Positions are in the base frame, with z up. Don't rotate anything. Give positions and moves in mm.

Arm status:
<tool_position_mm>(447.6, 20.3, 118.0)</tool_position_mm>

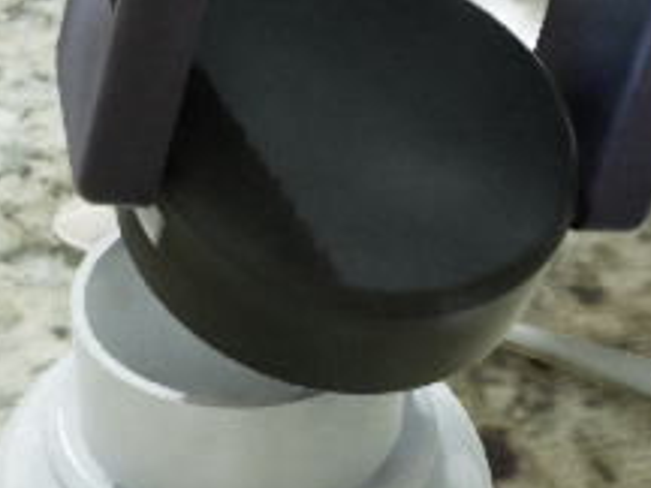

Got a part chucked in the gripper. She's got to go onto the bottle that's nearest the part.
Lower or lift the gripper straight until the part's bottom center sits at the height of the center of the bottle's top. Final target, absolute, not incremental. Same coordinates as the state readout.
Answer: (447.6, 20.3, 108.7)

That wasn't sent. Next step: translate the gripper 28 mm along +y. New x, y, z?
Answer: (447.6, 48.3, 118.0)
